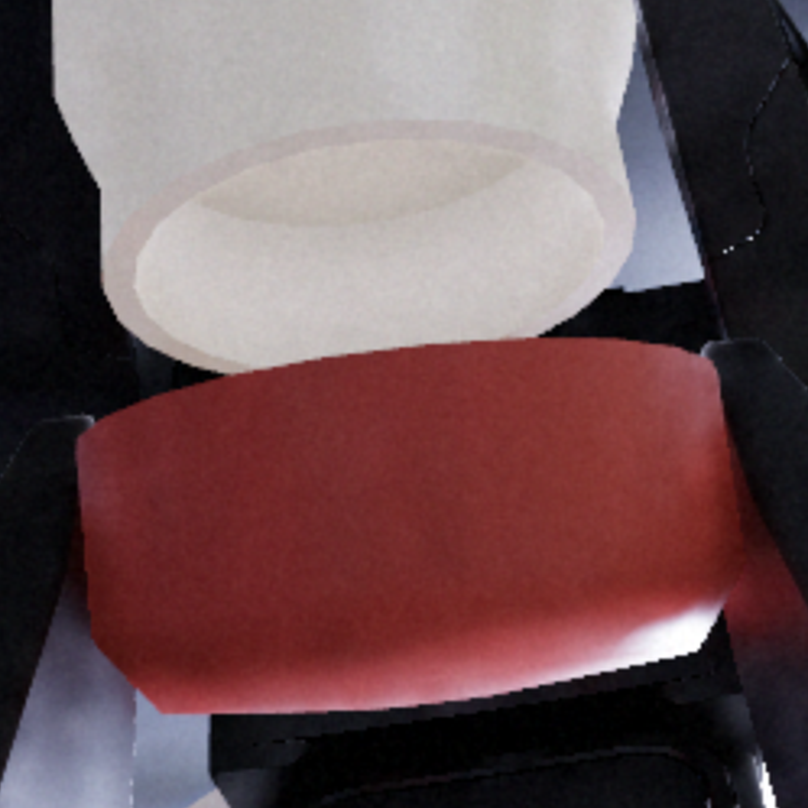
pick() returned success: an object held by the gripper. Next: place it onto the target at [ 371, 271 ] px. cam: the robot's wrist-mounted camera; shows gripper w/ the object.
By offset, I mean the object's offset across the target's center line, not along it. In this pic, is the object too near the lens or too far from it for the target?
Too far
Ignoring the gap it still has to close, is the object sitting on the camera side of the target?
No
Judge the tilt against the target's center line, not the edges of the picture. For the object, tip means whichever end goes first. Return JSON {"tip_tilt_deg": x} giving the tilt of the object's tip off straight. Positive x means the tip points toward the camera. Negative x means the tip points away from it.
{"tip_tilt_deg": 11}
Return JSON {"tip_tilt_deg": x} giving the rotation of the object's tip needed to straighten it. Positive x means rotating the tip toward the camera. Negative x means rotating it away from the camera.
{"tip_tilt_deg": -11}
